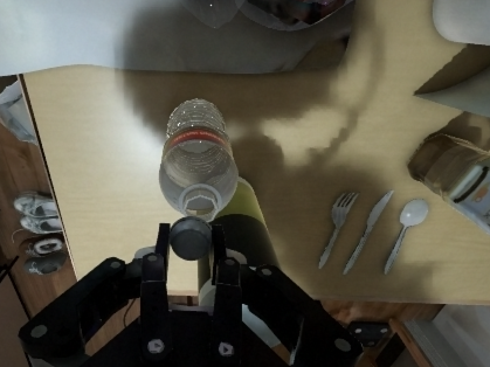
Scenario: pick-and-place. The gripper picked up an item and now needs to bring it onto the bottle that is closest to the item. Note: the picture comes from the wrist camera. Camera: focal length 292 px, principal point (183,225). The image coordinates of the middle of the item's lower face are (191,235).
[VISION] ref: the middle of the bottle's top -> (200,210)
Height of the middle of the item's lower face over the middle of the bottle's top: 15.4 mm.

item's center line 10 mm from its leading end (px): (190,244)
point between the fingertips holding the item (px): (190,235)
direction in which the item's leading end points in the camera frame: [0.03, -0.51, 0.86]
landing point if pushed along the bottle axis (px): (191,222)
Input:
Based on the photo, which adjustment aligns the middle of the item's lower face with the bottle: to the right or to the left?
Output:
right
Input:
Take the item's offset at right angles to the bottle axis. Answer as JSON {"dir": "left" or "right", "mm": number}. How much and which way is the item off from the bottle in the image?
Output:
{"dir": "left", "mm": 6.6}
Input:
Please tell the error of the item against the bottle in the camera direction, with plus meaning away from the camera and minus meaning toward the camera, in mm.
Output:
+10.1 mm
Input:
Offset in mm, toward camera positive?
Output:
-10.1 mm
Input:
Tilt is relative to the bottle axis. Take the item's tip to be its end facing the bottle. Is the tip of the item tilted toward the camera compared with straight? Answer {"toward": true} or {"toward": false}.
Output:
{"toward": false}
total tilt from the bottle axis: 5°
